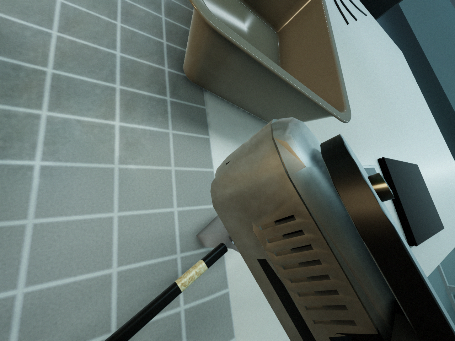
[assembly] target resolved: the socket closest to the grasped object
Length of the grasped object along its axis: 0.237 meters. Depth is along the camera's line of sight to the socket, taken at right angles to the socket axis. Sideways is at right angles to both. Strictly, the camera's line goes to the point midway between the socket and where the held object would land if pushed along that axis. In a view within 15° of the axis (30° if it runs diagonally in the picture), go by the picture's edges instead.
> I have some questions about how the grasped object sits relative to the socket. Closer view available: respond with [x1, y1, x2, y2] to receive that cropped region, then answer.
[180, 200, 280, 300]
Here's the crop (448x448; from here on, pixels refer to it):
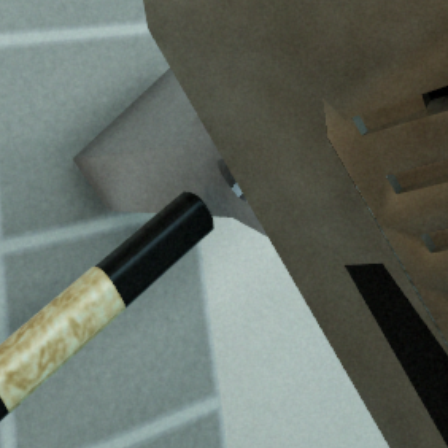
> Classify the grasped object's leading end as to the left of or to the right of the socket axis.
left
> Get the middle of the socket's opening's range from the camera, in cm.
14.5 cm
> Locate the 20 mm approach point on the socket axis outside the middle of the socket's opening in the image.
x=159, y=278
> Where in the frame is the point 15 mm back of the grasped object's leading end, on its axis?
x=129, y=270
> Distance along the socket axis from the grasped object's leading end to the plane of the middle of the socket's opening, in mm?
4 mm
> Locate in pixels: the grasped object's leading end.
x=200, y=207
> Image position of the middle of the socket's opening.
x=243, y=182
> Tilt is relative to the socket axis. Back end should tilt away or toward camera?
toward
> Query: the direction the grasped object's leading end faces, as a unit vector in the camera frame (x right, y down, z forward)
[0.73, -0.44, 0.51]
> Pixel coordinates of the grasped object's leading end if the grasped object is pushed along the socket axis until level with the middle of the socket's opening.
x=217, y=189
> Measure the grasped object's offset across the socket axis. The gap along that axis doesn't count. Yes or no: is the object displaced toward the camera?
No
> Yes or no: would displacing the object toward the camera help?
Yes
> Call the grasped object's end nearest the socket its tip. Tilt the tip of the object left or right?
Left
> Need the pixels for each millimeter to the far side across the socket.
2.8
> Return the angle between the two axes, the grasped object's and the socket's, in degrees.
9
